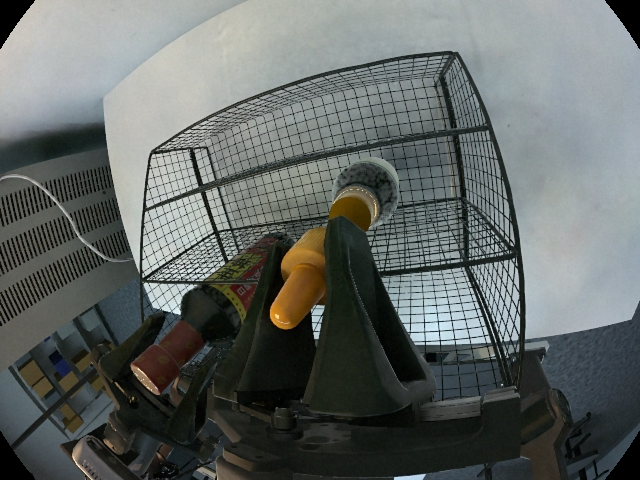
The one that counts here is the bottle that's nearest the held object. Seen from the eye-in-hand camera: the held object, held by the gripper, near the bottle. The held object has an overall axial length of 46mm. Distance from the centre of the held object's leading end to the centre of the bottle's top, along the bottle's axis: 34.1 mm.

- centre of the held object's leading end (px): (327, 256)
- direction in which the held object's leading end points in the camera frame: [0.39, -0.46, 0.80]
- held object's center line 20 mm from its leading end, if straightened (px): (314, 276)
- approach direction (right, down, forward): [0.29, -0.36, 0.89]
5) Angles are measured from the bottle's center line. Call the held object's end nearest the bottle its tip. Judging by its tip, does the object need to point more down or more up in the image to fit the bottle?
down
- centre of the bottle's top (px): (349, 218)
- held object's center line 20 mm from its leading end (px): (310, 280)
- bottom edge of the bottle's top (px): (348, 238)
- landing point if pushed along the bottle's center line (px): (342, 232)
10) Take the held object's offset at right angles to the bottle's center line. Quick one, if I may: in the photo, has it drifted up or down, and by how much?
Down, 10 mm
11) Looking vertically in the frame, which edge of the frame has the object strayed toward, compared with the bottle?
The bottom edge
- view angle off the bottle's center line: 20°
